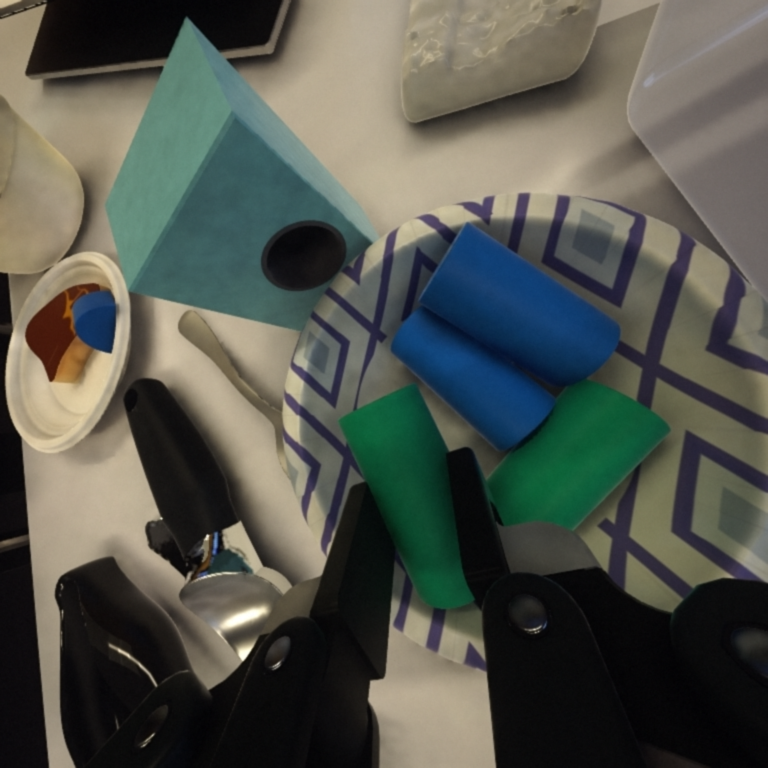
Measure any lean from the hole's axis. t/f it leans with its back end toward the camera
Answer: false
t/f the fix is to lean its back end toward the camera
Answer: true
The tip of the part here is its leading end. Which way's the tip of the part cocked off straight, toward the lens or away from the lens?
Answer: Toward
